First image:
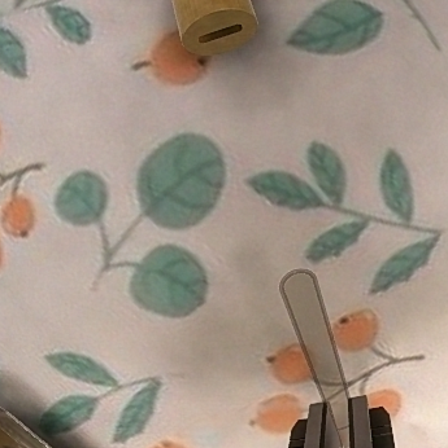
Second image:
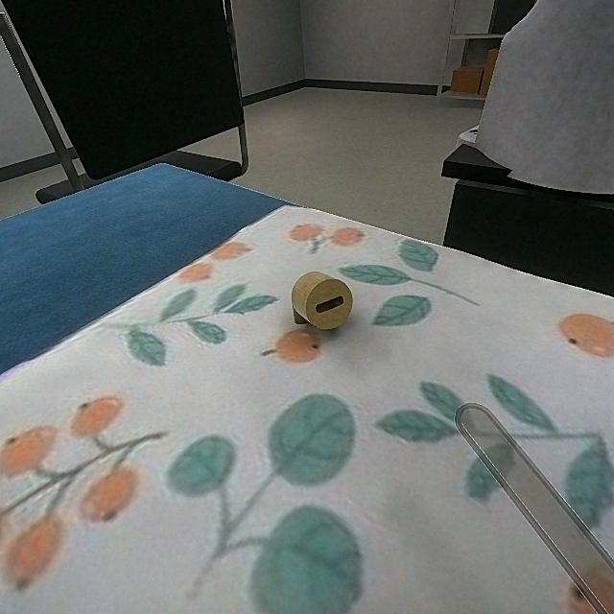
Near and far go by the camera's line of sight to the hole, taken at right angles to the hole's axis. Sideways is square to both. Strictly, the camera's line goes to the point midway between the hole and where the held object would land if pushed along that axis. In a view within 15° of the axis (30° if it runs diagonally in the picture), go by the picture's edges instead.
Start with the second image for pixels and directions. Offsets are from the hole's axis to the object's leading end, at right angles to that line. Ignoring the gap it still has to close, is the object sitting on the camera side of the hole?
No

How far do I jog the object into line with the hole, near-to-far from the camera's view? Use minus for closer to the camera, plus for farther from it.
-5 mm

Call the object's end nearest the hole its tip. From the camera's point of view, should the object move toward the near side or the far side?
Toward the near side.

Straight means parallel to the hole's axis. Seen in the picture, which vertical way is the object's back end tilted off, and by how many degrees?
Down, 21°

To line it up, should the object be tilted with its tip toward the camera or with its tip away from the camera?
Tilt it 26° with its tip away from the camera.

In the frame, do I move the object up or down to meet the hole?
up
